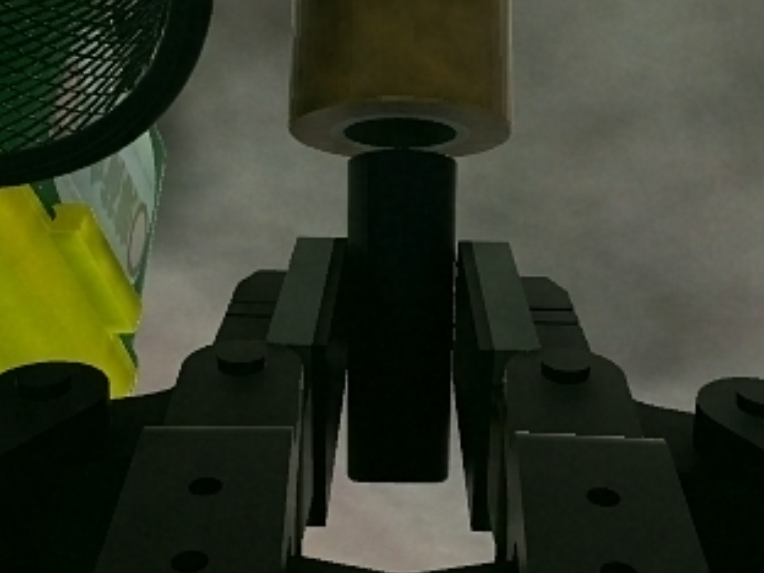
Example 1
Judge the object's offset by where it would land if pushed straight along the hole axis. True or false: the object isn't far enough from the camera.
True
